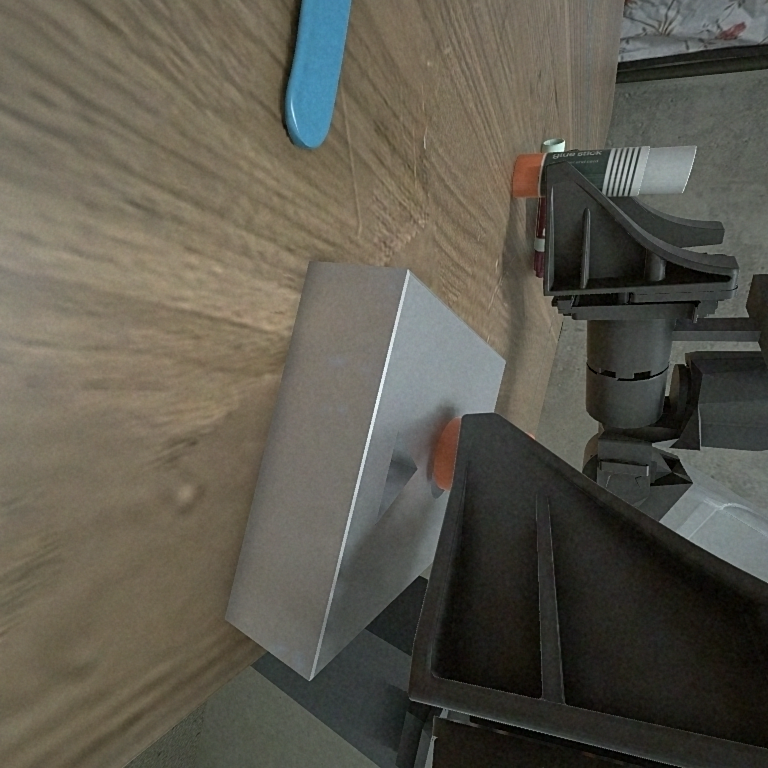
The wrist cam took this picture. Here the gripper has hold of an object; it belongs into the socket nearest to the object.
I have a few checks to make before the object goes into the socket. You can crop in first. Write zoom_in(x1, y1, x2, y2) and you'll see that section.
zoom_in(360, 330, 570, 540)
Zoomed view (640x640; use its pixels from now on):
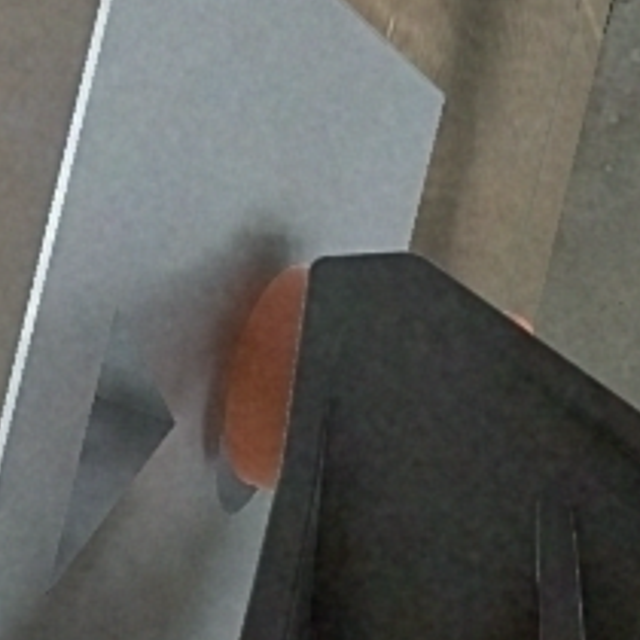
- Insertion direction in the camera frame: [-0.86, -0.21, 0.46]
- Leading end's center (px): (279, 373)
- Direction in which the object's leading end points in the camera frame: [-0.81, -0.17, 0.57]
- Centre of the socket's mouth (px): (264, 398)
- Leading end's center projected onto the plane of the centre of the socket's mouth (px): (245, 362)

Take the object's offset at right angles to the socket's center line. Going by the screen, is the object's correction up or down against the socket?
The correction is down on the screen.

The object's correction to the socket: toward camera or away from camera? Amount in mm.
Away from camera, 13 mm.

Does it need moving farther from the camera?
Yes.
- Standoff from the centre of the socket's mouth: 0.005 m
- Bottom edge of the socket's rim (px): (231, 514)

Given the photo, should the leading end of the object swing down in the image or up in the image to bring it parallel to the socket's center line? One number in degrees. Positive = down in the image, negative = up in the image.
-1

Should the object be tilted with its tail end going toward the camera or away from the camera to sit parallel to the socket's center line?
Away
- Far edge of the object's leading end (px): (318, 386)
